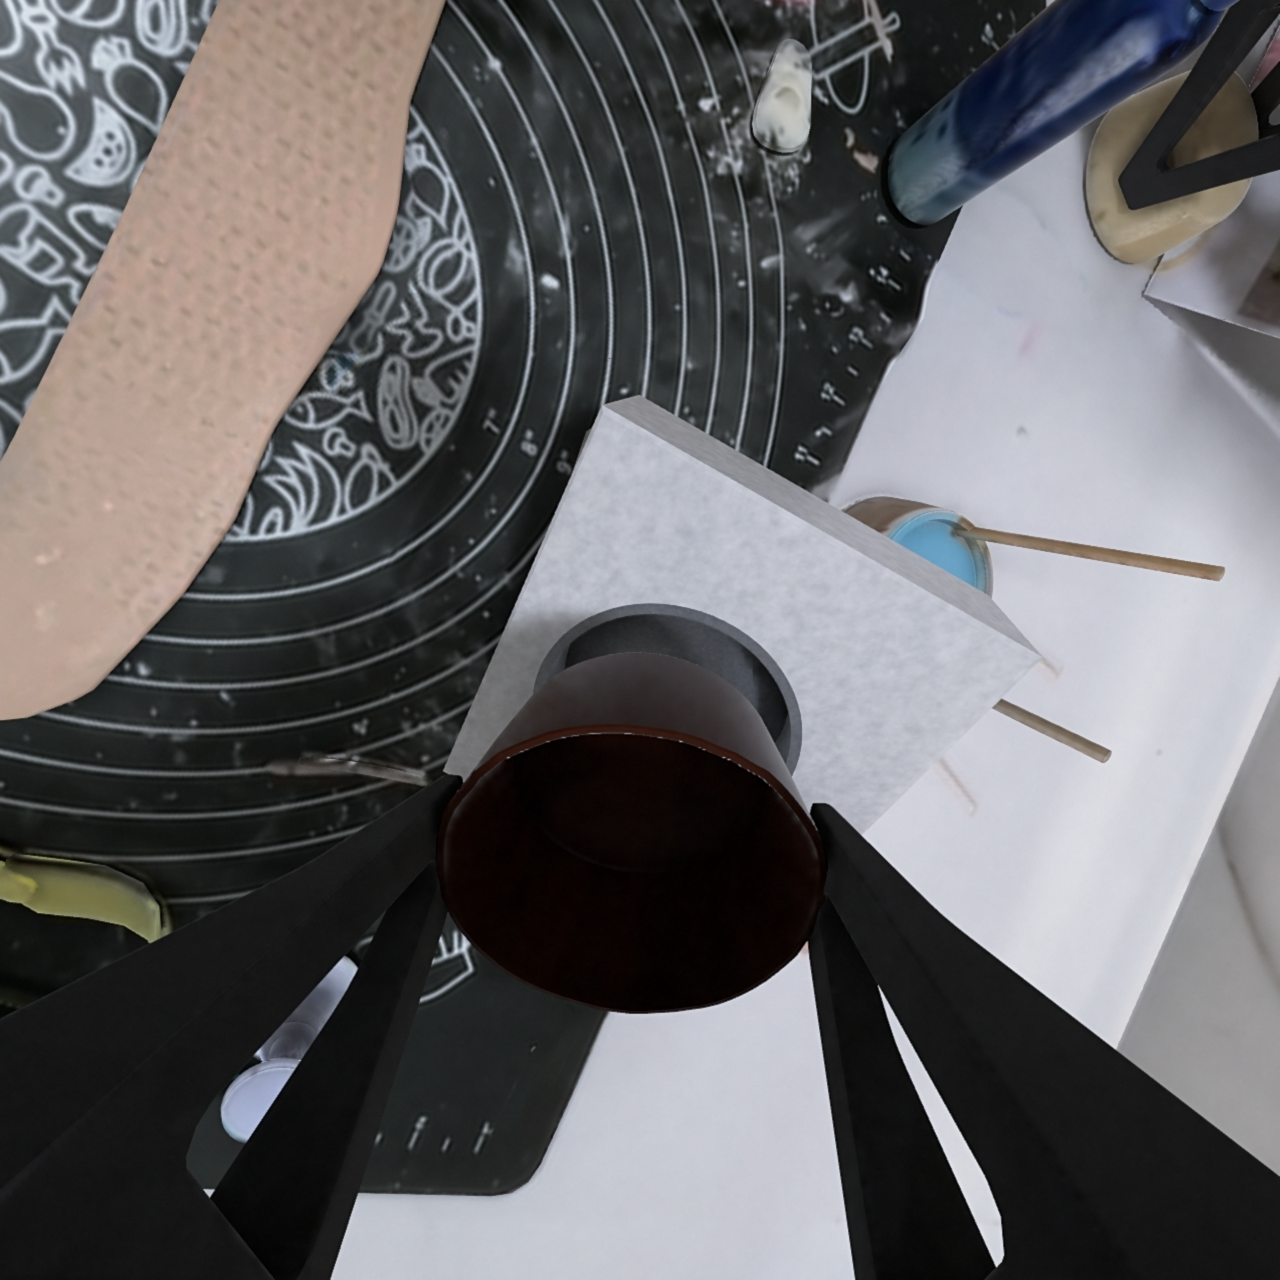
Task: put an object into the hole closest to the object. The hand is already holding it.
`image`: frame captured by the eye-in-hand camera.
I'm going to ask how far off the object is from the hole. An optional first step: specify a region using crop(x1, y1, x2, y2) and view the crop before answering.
crop(480, 470, 1010, 1000)
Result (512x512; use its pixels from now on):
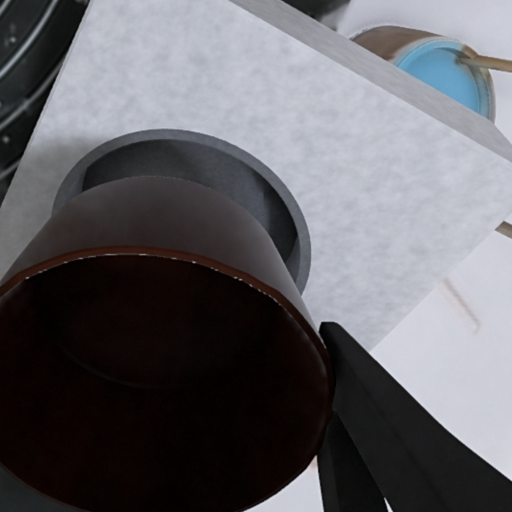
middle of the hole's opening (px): [174, 251]
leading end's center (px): [155, 287]
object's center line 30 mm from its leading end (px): [143, 396]
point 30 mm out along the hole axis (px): [149, 332]
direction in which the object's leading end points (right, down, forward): [0.07, -0.43, 0.90]
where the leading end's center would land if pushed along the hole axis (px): [171, 238]
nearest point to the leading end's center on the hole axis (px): [158, 302]

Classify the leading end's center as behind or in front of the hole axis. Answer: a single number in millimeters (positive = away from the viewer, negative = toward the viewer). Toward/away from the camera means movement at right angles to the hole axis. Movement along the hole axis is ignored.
-4

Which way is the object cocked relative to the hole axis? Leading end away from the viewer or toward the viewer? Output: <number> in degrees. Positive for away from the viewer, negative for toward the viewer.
2

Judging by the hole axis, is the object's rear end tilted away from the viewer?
no

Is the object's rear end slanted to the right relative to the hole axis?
yes

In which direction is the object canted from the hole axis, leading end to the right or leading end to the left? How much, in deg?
left, 8 degrees
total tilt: 8 degrees
